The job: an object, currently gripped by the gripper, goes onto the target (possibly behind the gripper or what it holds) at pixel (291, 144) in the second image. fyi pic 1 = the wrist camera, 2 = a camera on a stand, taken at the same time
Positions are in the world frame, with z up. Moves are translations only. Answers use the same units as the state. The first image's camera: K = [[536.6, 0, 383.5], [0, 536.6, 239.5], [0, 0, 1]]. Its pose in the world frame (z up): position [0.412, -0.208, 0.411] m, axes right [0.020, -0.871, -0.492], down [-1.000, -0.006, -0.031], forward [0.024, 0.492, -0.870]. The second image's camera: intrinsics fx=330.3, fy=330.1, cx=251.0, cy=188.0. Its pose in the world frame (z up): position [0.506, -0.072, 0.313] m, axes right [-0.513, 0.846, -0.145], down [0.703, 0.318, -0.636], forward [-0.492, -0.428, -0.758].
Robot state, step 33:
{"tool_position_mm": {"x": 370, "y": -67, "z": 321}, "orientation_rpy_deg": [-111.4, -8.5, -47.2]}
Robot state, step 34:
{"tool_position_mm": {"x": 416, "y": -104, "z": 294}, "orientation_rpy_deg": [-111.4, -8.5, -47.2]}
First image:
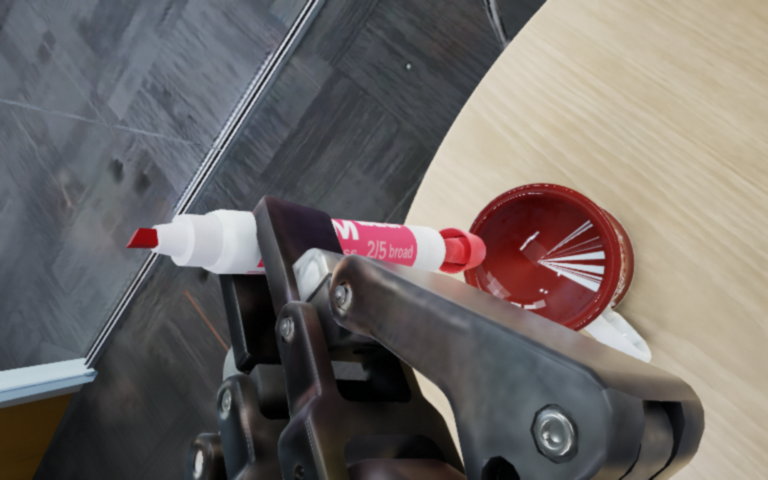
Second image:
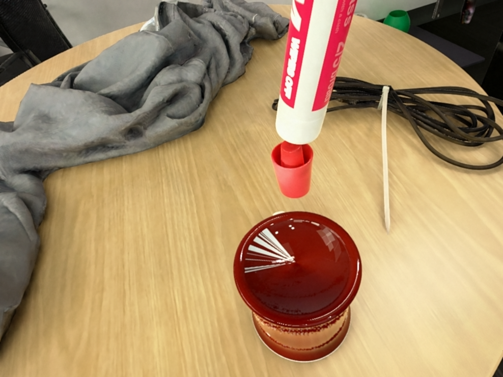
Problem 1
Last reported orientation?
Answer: [-111.4, -8.5, -47.2]

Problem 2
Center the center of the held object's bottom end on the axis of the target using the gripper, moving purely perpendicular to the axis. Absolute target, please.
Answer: {"x": 416, "y": -107, "z": 294}
